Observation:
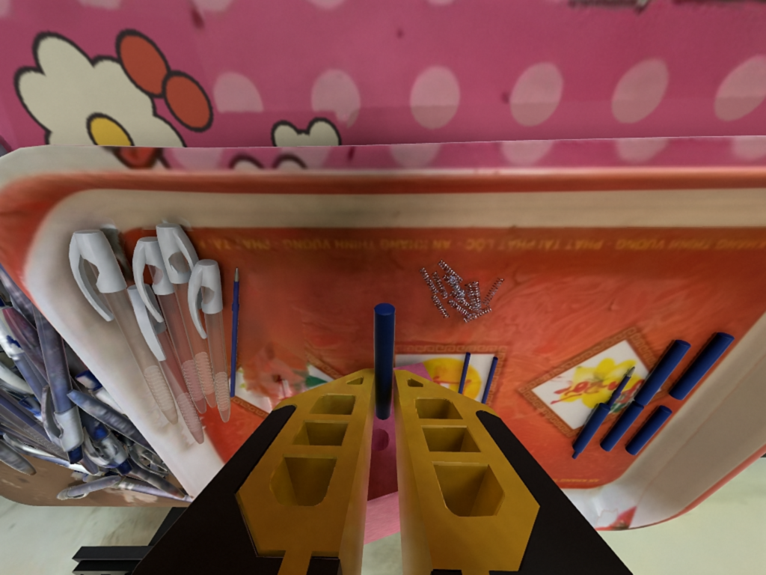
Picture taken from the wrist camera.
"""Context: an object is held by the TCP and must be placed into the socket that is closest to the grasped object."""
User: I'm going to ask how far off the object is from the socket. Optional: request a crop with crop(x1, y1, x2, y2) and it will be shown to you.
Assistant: crop(310, 340, 470, 500)
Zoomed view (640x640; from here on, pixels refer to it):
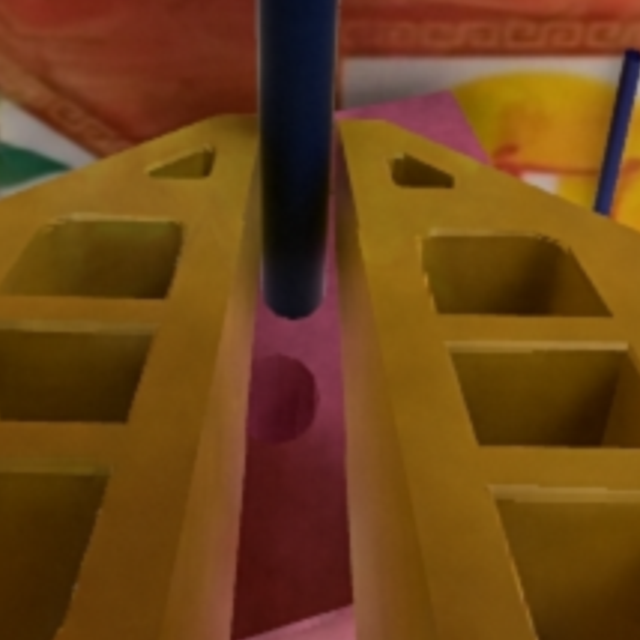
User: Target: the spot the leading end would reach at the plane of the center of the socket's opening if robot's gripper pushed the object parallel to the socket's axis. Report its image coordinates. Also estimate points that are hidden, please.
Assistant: (291, 422)
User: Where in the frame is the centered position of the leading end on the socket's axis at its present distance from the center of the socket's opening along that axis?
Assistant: (276, 266)
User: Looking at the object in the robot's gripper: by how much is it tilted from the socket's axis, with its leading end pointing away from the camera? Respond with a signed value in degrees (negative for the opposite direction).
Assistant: +3.8
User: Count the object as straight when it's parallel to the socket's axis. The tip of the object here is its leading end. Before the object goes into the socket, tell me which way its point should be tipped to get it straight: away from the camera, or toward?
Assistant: Toward
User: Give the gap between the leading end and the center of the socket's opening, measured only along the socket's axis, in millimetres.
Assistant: 24.2 mm
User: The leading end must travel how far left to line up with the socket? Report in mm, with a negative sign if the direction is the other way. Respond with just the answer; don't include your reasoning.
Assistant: +1.9
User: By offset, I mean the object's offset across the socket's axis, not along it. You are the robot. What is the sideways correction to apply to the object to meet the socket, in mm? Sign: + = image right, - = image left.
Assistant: -1.9 mm
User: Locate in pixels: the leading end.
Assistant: (293, 290)
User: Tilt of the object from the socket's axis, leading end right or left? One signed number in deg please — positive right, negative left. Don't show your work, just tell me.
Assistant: 0.0
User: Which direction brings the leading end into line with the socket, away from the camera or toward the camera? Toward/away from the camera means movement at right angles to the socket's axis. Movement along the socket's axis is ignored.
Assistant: away
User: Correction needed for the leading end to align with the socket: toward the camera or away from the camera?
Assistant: away
